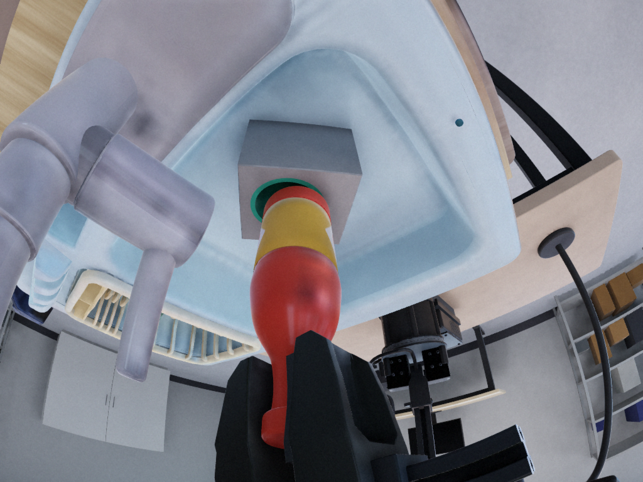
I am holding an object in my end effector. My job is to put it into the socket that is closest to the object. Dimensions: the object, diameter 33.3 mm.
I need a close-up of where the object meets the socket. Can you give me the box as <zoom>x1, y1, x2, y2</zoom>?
<zoom>170, 120, 430, 380</zoom>
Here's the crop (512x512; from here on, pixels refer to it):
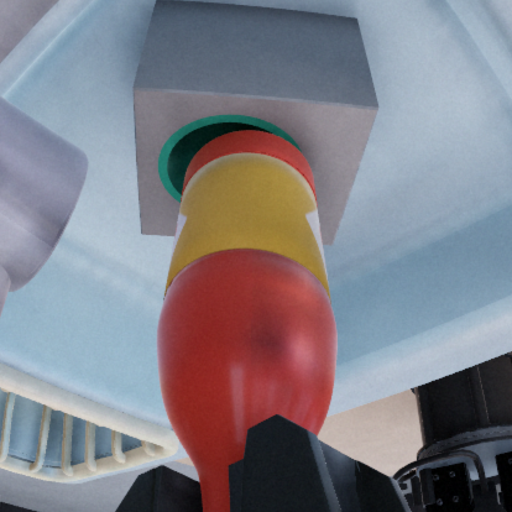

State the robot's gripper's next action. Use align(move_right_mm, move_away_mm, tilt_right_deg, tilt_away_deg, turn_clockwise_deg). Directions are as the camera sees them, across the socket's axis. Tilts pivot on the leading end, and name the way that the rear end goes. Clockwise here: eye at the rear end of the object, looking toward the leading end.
align(-4.7, 0.3, 1, 15, 0)

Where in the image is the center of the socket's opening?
[231, 170]

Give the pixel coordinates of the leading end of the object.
[249, 185]

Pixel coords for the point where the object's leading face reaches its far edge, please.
[247, 237]

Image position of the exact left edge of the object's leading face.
[185, 184]

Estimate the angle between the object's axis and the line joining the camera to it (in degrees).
31°

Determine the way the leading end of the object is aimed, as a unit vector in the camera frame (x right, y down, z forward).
[-0.06, -0.60, 0.80]

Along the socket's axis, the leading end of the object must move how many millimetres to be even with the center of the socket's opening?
5.5 mm

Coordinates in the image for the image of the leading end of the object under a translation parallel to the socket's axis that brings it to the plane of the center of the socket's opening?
[249, 170]

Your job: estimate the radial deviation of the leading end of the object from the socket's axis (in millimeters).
4.7 mm
